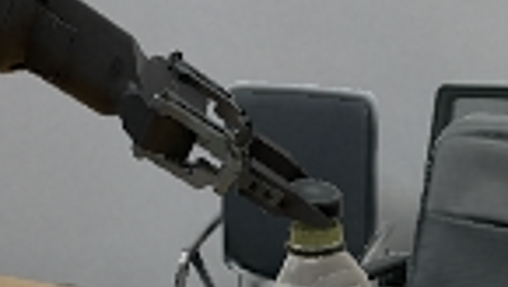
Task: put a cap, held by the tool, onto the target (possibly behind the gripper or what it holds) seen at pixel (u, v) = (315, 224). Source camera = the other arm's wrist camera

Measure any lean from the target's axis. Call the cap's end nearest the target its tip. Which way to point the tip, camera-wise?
Toward the camera.

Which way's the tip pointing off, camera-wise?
Away from the camera.

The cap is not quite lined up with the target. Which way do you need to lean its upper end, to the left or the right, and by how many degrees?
To the left, 6.2°
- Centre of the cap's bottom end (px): [313, 209]
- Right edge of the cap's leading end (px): [343, 210]
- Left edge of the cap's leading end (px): [282, 208]
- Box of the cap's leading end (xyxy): [282, 197, 343, 222]
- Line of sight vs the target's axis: 74.0°
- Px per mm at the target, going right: 1.5
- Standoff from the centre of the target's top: 10.1 mm
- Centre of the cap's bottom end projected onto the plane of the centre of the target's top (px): [315, 224]
